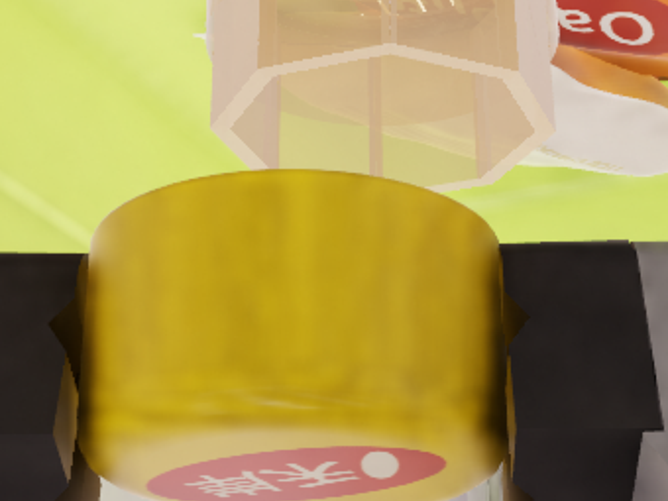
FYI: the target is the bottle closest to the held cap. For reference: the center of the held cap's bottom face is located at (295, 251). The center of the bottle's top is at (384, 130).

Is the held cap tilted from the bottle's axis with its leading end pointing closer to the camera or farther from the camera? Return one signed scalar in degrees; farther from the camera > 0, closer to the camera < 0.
-1
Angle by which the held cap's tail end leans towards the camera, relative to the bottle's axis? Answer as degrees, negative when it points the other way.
-1
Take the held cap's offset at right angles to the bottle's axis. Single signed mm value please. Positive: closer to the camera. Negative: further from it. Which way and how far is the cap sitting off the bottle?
-7
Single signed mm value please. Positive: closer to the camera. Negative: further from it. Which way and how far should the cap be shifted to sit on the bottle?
7
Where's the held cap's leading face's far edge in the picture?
(299, 320)
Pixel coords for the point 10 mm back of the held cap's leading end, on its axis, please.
(293, 380)
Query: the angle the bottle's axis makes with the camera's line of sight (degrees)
63
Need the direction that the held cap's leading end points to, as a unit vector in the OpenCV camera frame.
[0.01, -0.86, 0.50]
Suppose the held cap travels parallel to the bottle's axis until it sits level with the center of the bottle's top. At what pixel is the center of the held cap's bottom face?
(296, 169)
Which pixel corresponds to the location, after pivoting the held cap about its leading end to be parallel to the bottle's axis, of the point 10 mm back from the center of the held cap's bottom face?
(293, 379)
